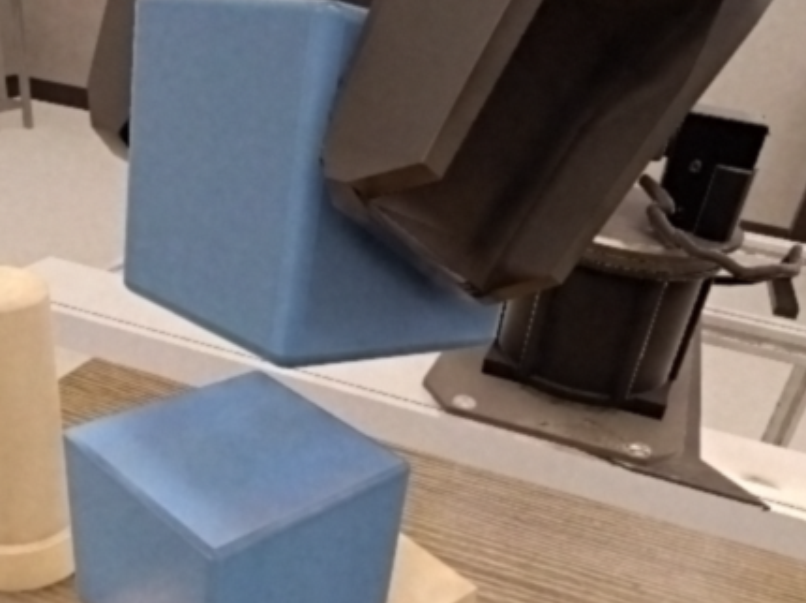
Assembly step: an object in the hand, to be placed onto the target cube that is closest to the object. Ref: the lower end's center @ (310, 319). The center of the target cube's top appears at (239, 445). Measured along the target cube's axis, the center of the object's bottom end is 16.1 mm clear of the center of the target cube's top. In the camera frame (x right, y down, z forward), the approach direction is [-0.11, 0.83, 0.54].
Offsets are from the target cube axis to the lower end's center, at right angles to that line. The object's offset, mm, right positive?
7 mm

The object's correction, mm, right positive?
-7 mm

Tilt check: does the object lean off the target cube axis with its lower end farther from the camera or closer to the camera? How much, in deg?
9° closer

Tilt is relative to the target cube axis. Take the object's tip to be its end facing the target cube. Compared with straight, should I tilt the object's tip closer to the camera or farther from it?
Farther from the camera.

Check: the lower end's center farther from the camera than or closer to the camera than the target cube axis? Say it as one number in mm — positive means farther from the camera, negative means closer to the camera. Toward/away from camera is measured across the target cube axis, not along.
1

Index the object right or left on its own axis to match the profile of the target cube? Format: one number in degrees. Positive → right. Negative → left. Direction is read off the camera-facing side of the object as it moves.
3
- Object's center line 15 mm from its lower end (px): (330, 177)
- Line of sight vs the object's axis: 76°
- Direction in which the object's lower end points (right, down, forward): [-0.16, 0.91, 0.39]
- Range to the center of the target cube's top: 9.8 cm
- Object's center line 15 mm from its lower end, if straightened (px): (322, 180)
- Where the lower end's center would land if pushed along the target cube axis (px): (299, 443)
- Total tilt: 10°
